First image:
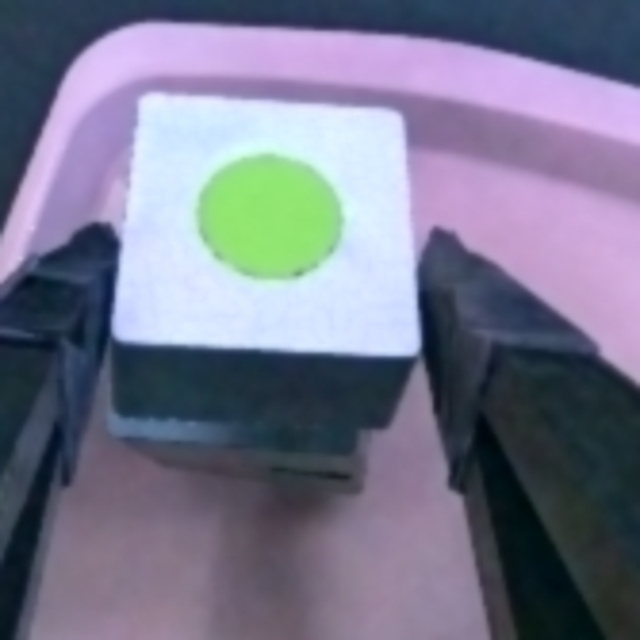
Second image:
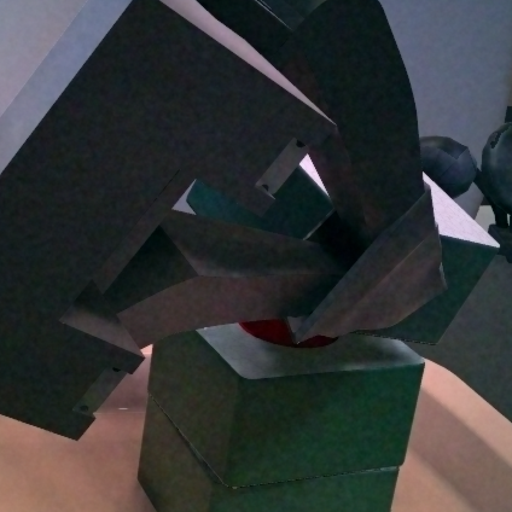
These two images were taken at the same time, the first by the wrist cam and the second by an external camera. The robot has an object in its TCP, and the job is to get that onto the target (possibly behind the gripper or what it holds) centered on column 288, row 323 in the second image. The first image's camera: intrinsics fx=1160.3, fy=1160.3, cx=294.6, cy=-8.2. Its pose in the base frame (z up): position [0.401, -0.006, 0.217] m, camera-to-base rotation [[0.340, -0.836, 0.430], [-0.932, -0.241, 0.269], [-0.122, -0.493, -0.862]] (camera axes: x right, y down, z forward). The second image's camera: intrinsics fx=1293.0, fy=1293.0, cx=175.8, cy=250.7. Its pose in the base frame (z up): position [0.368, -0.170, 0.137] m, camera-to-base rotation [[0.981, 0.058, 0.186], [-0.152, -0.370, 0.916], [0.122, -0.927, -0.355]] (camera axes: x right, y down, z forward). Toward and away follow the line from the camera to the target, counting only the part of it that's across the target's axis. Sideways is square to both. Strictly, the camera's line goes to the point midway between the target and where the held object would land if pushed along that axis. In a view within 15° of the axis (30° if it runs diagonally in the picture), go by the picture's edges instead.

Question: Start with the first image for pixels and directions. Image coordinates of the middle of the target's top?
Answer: [240, 315]

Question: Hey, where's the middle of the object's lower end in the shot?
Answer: [256, 298]

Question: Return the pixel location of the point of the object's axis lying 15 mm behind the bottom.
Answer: [266, 240]

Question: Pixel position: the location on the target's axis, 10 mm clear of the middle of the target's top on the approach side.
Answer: [229, 297]

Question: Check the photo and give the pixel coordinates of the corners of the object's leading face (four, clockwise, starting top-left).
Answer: [137, 179], [379, 194], [393, 434], [109, 420]

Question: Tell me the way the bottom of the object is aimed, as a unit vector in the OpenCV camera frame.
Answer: [-0.11, 0.69, 0.72]

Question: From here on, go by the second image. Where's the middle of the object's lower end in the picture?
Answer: [309, 272]

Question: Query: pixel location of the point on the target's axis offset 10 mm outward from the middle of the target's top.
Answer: [297, 272]

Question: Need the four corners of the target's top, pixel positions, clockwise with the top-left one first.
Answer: [155, 287], [325, 278], [432, 361], [243, 378]

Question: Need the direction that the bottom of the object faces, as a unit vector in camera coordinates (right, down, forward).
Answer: [-0.43, 0.81, 0.39]

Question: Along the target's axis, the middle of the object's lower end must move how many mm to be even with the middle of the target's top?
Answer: 11.7 mm

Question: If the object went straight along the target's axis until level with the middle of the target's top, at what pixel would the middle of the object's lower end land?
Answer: [298, 333]

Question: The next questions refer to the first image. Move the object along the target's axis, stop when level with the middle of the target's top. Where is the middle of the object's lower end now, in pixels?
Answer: [268, 319]

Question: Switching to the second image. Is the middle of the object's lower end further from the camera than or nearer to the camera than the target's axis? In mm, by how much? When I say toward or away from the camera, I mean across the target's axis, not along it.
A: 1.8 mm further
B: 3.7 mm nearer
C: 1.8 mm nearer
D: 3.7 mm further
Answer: B

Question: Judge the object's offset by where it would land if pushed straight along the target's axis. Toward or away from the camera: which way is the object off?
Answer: Toward the camera

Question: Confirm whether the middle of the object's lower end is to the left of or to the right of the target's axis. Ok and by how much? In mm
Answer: 2.0 mm right

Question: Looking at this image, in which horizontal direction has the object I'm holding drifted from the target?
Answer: To the right.

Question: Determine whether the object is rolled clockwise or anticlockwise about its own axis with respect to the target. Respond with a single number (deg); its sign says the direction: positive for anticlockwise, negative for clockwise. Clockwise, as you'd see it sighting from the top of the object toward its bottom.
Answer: +5

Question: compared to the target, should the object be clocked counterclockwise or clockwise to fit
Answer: clockwise

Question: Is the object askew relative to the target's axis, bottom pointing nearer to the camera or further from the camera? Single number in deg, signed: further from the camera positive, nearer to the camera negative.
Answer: +2

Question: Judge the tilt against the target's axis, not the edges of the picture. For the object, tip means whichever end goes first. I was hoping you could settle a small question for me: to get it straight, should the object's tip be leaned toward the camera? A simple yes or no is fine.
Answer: Yes

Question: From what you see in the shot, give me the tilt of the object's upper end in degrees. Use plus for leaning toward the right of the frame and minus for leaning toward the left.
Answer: 19°

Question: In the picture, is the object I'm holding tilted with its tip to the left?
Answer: Yes

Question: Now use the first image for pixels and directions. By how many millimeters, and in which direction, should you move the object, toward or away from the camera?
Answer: 2.7 mm away from the camera
